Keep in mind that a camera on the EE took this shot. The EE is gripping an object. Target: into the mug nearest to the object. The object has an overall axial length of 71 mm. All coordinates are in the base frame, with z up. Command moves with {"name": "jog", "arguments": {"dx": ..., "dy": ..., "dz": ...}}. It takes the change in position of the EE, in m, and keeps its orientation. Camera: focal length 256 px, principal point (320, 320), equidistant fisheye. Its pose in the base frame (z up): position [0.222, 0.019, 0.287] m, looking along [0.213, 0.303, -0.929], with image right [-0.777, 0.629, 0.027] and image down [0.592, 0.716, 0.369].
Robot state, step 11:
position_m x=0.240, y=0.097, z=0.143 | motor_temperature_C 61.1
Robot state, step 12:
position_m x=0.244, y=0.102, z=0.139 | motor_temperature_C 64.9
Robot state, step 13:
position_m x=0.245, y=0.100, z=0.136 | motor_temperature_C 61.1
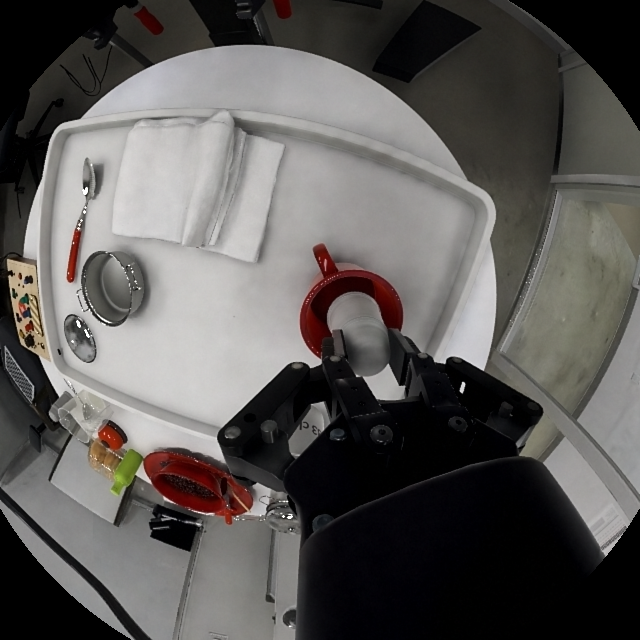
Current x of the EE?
0.245
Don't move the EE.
{"name": "jog", "arguments": {"dx": 0.000, "dy": 0.000, "dz": 0.000}}
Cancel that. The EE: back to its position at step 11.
{"name": "jog", "arguments": {"dx": -0.005, "dy": -0.003, "dz": 0.007}}
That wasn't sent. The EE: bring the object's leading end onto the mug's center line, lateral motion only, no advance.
{"name": "jog", "arguments": {"dx": 0.003, "dy": 0.005, "dz": 0.000}}
